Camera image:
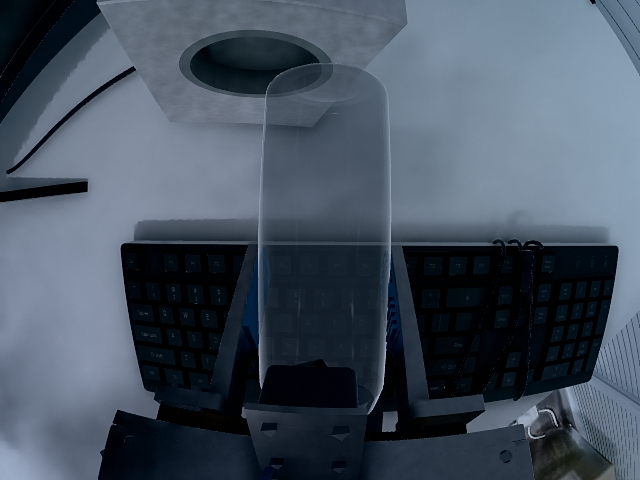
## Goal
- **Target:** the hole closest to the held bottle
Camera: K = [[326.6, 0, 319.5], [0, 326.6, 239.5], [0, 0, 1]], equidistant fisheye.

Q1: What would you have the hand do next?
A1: Tilt the held bottle's tail end 3° away from the viewer, pivoting on its leading end. Move the held bottle 35.9 mm to the left and 12.1 mm toward the viewer. Then guide it straight in.
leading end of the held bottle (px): [327, 88]
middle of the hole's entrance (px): [255, 70]
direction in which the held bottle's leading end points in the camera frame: [0.02, -1.00, -0.01]
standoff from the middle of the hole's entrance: 3.3 mm
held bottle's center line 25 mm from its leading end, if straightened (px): [326, 133]
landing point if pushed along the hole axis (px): [327, 82]
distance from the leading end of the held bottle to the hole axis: 37.9 mm
